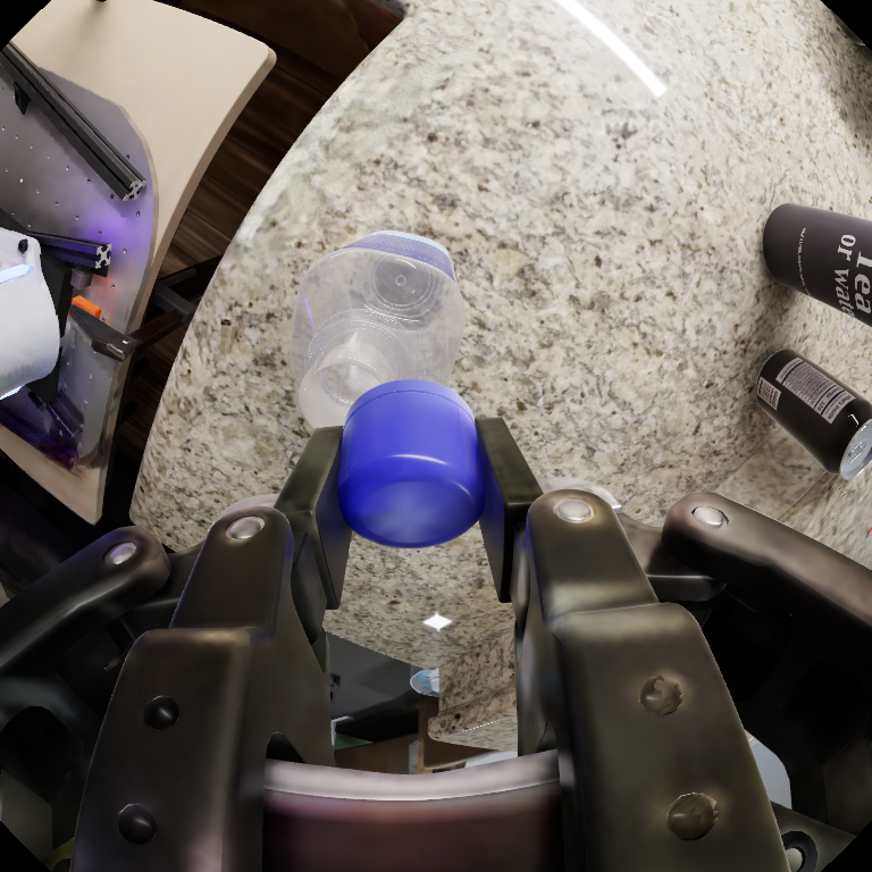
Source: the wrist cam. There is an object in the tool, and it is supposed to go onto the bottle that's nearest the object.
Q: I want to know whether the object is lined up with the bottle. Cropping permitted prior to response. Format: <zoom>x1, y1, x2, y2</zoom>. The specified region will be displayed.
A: <zoom>220, 260, 560, 600</zoom>
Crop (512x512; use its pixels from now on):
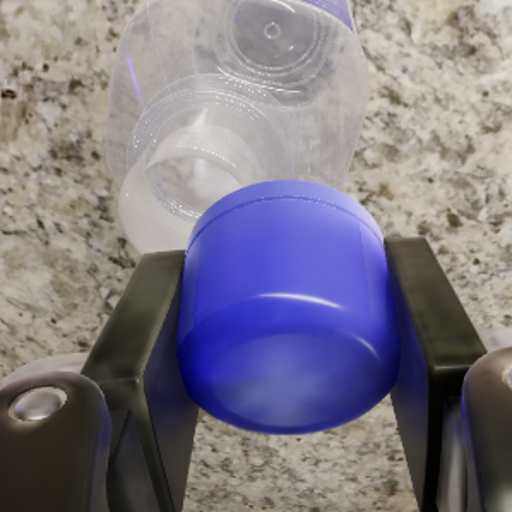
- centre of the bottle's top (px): (188, 215)
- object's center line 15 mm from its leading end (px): (287, 335)
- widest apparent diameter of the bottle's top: 147 px
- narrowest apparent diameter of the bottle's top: 128 px
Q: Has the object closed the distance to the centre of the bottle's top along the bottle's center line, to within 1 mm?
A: no
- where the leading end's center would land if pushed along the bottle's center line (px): (289, 227)
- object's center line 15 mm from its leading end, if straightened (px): (279, 321)
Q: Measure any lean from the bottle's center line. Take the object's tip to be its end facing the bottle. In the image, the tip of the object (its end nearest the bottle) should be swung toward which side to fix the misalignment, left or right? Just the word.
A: right
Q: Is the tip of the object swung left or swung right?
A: It's swung left.
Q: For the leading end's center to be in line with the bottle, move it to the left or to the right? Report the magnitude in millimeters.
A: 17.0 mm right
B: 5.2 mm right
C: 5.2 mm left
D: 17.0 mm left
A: D
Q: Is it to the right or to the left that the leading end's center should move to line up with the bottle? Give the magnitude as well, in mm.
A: left, 17.0 mm
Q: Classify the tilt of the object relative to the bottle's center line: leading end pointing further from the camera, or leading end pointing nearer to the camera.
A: nearer
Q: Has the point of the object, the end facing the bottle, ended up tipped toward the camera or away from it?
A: Toward the camera
